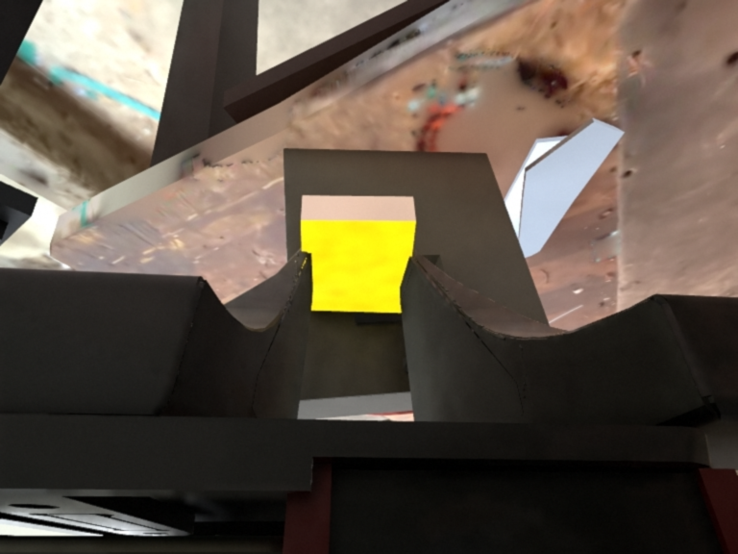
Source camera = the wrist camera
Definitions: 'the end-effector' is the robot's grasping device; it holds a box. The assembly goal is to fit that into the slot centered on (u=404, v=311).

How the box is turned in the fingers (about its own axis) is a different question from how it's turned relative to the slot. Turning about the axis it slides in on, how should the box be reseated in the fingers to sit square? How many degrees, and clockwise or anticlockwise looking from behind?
1.7 degrees clockwise
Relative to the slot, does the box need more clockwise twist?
No.
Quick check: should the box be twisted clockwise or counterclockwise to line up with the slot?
counterclockwise
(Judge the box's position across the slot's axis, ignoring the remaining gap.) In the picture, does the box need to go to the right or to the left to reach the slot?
It needs to go to the right.
